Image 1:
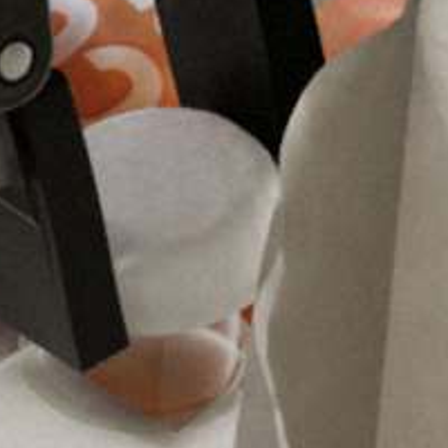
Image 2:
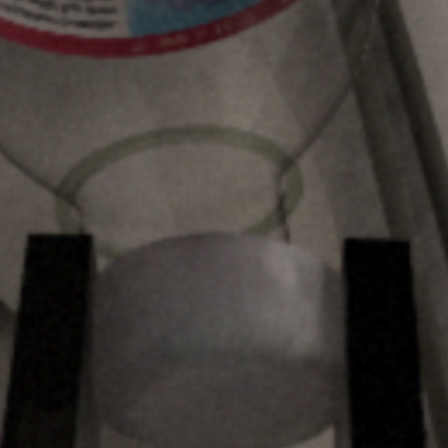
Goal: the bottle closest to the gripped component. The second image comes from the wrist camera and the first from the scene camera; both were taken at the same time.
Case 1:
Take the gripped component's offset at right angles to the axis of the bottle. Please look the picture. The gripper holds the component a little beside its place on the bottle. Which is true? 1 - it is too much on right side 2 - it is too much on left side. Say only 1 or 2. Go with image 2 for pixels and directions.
1

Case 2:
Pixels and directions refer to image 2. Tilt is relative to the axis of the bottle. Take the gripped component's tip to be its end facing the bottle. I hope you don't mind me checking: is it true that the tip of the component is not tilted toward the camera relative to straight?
Yes

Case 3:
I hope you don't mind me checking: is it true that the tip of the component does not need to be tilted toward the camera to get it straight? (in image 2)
No

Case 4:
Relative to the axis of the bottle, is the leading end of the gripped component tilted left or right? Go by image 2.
right
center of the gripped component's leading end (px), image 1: (166, 257)
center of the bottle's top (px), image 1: (143, 281)
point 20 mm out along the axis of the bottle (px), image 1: (151, 141)
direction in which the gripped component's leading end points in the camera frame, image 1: [0.07, 0.77, 0.63]
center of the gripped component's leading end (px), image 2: (219, 306)
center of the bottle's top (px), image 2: (191, 285)
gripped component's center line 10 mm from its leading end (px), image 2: (218, 390)
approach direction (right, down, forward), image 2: [-0.12, -0.84, 0.53]
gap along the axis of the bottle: 3 mm
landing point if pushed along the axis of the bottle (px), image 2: (215, 285)
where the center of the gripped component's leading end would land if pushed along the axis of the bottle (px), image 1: (164, 275)

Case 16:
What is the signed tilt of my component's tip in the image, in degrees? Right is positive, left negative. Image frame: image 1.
10°
